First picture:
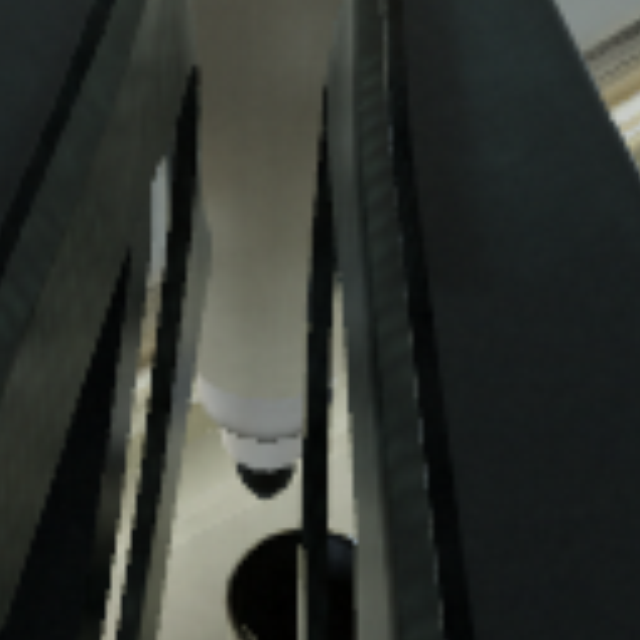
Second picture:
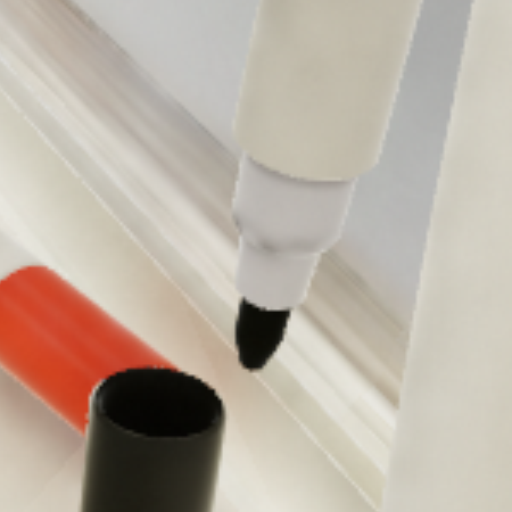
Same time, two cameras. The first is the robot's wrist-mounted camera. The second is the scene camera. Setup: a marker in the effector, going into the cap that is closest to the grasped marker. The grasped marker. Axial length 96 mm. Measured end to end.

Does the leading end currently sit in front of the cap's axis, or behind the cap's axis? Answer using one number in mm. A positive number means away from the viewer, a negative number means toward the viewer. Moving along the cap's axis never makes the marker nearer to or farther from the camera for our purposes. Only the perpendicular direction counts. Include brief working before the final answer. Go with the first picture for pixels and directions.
The first picture: leading end at [266, 490], cap at [308, 596]
The second picture: leading end at [250, 368], cap at [158, 402]
Let g be the gap along the axis, d the offset away from the first picture's camera, and s the offset to the right in the first picture
s ≈ -2.7 mm
In the first picture it looks 7.1 mm out along the axis: 0.35 g + 0.94 d + 0.02 s = 7.1
In the second picture it looks 3.4 mm out along the axis: 0.83 g - 0.04 d - 0.56 s = 3.4
Solving: g = 2.6 mm, d = 6.6 mm
Answer: 6.6

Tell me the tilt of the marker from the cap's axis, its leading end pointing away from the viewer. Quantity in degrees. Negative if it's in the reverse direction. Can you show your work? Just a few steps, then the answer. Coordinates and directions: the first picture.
If it were straight, the marker would be seen about 23° from end-on
It's seen about 29° from end-on
Its back end leans 29 - 23 = 6° away from the viewer, so its leading end points toward the viewer
Answer: -6
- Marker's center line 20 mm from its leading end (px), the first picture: [266, 327]
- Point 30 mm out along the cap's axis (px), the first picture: [312, 405]
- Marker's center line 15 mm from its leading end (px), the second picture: [290, 204]
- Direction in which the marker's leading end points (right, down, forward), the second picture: [-0.10, 0.84, 0.54]
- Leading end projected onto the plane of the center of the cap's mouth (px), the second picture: [247, 395]
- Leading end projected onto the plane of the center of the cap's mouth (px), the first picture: [266, 505]

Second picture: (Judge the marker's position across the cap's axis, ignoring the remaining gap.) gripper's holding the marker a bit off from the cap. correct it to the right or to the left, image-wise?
to the left

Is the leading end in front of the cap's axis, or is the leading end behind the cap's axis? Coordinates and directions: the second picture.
Behind

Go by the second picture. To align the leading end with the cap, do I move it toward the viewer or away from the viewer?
Toward
